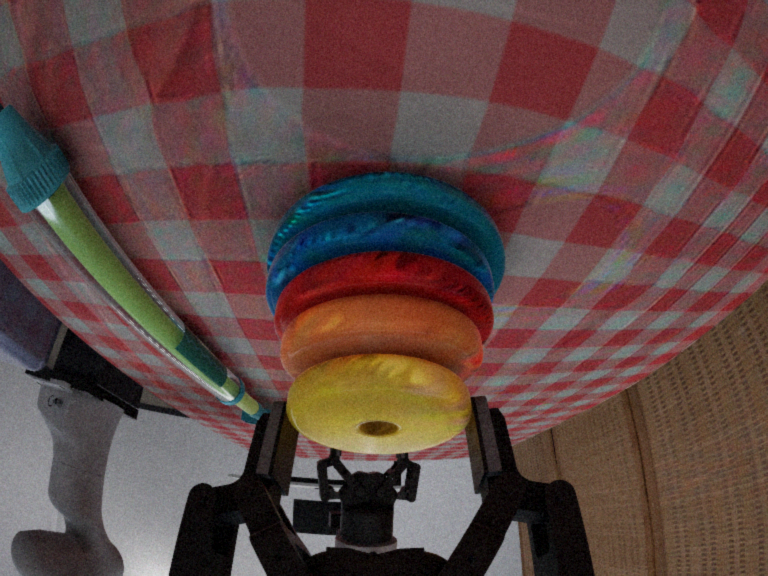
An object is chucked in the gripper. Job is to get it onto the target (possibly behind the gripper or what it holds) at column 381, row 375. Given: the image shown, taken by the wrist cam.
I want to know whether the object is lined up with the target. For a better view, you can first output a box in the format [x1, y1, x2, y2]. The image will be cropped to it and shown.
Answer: [250, 220, 600, 570]
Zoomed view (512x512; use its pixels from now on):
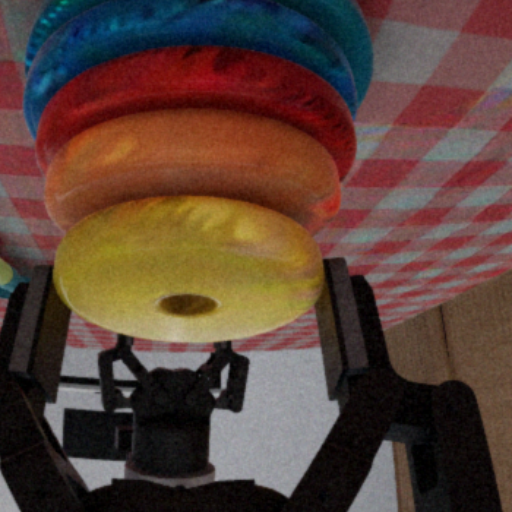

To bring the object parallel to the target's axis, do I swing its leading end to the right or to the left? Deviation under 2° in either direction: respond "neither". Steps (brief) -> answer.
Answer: Leading end at (188, 262)
10 mm back along its center line: (188, 292)
If it were straight, that would be at (188, 294)
The difference has a component of 0.3 px to the left
At about 3.47 px/mm, that's 0.3 / 3.47 = 0.1 mm
Its tail end leans asin(0.1 / 10) = 1° that way, so its leading end points to the right
Final answer: neither

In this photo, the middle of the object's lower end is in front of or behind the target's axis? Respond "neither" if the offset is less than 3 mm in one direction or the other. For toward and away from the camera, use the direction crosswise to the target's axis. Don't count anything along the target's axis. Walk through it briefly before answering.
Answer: Leading end at (188, 262), target at (192, 228)
Gap along the axis ≈ 8.8 mm
Pushed straight on, it lands at (188, 234)
Its miss has a component of 6.8 px away from the viewer
Scale that way ≈ 1.13 px/mm
Offset = 6.8 / 1.13 = 6.0 mm
Final answer: behind

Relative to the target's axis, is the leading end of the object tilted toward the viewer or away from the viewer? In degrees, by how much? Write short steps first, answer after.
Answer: If it were straight, the object would be seen about 74° from end-on
It's seen about 63° from end-on
Its tail end leans 74 - 63 = 11° toward the viewer, so its leading end points away from the viewer
Final answer: away, 11°

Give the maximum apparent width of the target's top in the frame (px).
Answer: 288 px

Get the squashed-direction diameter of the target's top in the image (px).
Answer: 105 px

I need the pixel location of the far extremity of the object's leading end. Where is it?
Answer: (189, 308)

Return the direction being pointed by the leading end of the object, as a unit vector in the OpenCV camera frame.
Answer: [0.00, -0.70, 0.71]
